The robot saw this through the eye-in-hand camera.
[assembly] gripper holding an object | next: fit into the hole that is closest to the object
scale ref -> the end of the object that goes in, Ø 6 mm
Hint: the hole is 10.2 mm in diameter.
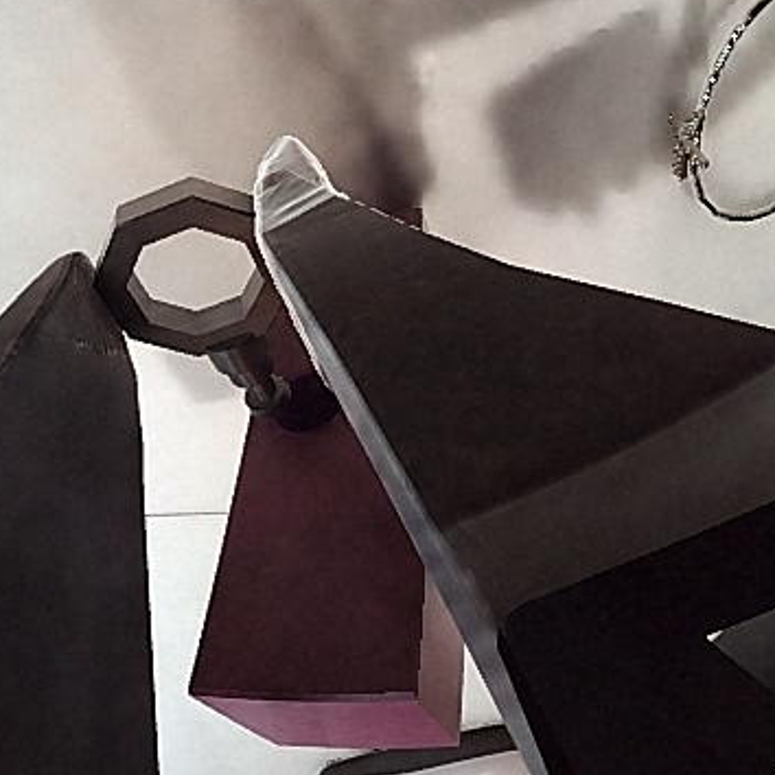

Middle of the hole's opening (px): (308,401)
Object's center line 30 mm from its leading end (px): (179,246)
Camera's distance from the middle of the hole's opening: 10.0 cm
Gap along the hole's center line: 2.0 mm
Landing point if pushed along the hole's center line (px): (281,418)
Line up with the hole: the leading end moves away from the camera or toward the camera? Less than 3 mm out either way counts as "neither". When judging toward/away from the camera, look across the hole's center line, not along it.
neither
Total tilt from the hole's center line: 1 degree
